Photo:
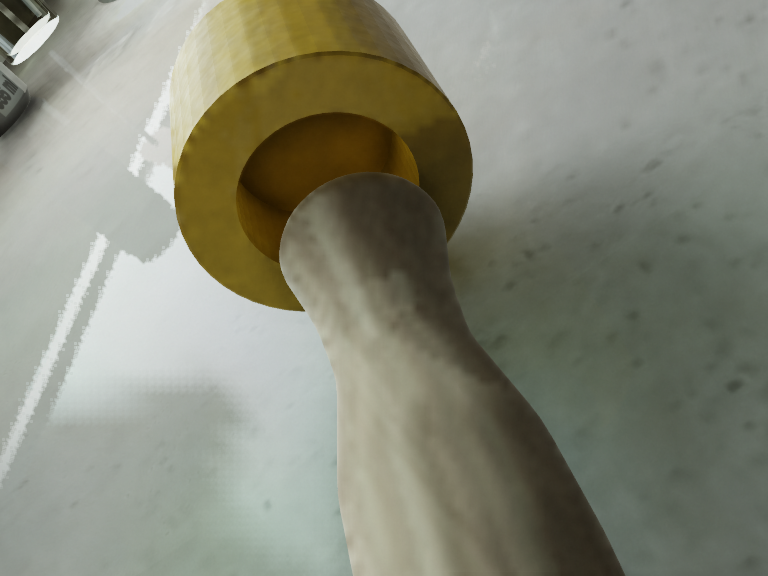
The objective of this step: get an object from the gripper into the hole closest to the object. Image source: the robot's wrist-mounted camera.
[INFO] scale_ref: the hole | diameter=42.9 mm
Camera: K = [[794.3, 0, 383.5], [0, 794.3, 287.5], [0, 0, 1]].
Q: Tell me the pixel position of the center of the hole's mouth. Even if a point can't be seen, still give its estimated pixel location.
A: [329, 197]
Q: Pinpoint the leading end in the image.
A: [357, 231]
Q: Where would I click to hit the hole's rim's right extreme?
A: [417, 167]
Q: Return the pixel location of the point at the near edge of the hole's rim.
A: [301, 118]
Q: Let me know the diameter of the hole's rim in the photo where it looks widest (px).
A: 186 px
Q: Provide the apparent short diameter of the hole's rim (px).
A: 156 px
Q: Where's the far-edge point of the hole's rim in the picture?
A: [353, 265]
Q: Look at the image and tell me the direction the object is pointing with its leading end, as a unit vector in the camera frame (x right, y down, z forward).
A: [-0.25, -0.66, 0.71]
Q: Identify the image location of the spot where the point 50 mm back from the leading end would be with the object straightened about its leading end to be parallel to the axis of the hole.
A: [412, 384]
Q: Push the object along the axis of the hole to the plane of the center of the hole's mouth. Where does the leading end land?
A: [351, 214]
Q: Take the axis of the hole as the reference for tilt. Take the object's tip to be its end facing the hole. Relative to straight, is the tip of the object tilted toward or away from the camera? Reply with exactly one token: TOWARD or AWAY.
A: TOWARD
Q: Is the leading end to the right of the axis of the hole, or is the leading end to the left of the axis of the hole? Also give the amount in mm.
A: right, 4 mm
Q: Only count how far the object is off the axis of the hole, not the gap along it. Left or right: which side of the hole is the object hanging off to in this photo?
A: right
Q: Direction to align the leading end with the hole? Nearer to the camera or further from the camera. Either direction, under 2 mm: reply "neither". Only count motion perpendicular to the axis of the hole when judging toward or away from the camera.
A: nearer
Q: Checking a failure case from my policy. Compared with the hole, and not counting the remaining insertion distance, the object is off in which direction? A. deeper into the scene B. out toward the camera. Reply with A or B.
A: A
